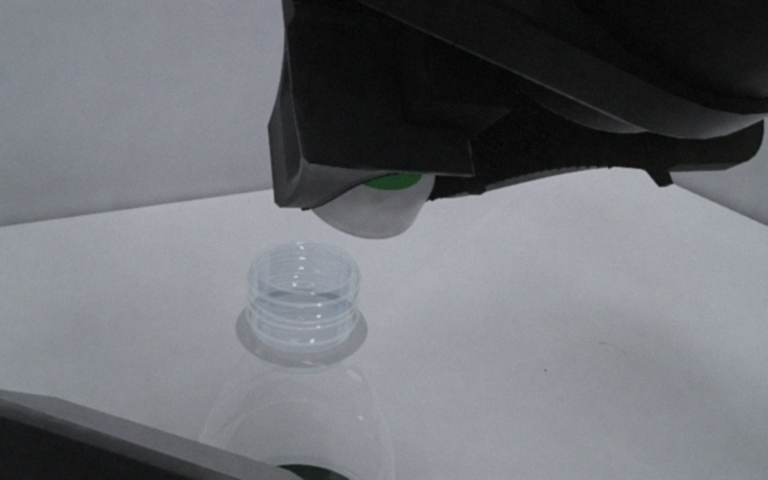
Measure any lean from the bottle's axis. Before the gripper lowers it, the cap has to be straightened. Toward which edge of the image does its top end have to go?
Left

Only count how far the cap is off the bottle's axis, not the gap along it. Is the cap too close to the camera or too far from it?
Too far

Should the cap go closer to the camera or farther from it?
Closer

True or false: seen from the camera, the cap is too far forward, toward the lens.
False

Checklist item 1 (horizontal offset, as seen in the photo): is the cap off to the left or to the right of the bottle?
Right

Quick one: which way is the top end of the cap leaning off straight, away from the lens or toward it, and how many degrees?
Toward the lens, 20°
